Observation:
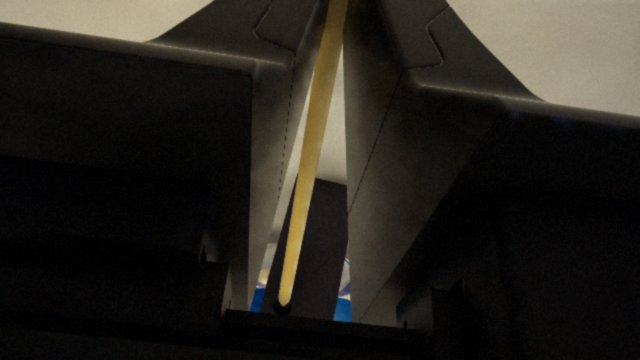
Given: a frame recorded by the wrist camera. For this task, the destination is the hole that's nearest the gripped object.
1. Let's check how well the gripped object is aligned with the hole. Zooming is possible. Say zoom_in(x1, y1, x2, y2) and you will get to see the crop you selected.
zoom_in(220, 240, 320, 340)
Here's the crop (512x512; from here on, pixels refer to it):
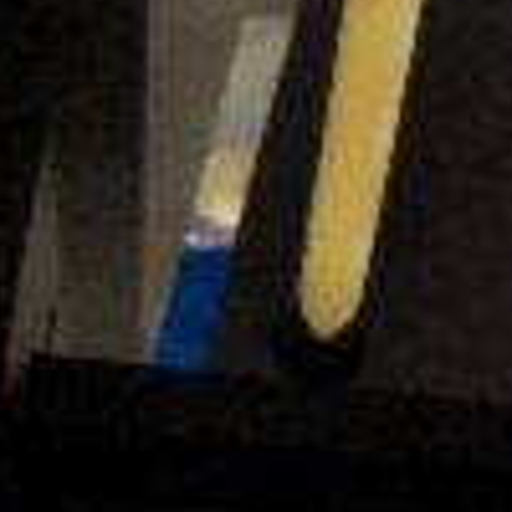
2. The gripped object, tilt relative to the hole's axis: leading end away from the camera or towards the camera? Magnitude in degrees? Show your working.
If it were straight, the gripped object would be seen about 20° from end-on
It's seen about 27° from end-on
Its tail end leans 27 - 20 = 7° away from the camera, so its leading end points towards the camera
Answer: towards, 7°
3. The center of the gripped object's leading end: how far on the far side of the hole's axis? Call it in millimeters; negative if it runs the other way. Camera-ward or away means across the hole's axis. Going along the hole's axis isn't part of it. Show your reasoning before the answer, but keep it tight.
Leading end at (324, 327), hole at (319, 338)
Gap along the axis ≈ 1.1 mm
Pushed straight in, it lands at (323, 332)
Its miss has a component of 6.6 px away from the camera
Scale that way ≈ 13.03 px/mm
Offset = 6.6 / 13.03 = 0.5 mm
Answer: 0.5
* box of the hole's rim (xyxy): [271, 291, 368, 386]
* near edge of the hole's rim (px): (310, 385)
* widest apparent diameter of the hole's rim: 97 px
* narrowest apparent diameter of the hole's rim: 94 px
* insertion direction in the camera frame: [-0.13, 0.55, 0.83]
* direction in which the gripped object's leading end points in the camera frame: [-0.14, 0.65, 0.75]
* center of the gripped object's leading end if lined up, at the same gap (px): (320, 333)
